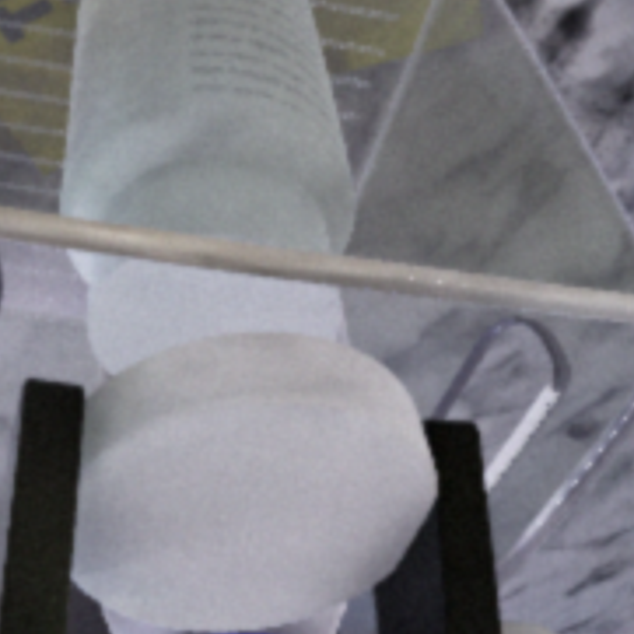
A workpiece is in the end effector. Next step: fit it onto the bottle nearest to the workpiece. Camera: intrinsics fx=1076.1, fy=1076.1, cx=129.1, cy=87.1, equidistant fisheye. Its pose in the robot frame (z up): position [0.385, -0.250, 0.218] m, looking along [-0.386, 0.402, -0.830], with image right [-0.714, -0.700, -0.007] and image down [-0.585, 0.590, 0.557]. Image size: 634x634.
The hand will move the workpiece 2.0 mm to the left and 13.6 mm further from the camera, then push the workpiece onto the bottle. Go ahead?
Not yet. Tilt the workpiece's tail end 3 degrees to the left and 5 degrees further from the camera, pivoting on its leading end. Then make that move, and slide it straight on.
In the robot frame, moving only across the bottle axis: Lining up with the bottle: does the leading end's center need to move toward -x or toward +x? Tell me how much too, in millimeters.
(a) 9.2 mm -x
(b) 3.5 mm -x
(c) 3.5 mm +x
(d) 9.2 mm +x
a
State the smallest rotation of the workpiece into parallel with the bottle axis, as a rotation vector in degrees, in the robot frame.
[-6, -1, 0]
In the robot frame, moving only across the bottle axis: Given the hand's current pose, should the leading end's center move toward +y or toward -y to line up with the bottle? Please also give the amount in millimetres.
+y, 10.2 mm
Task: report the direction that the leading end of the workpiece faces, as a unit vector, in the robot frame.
[-0.03, 0.10, -1.00]
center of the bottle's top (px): (214, 328)
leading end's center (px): (238, 465)
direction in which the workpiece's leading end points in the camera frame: [-0.04, -0.48, 0.88]
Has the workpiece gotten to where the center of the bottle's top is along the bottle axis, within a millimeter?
no
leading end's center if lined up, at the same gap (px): (227, 523)
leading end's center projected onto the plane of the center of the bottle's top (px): (222, 266)
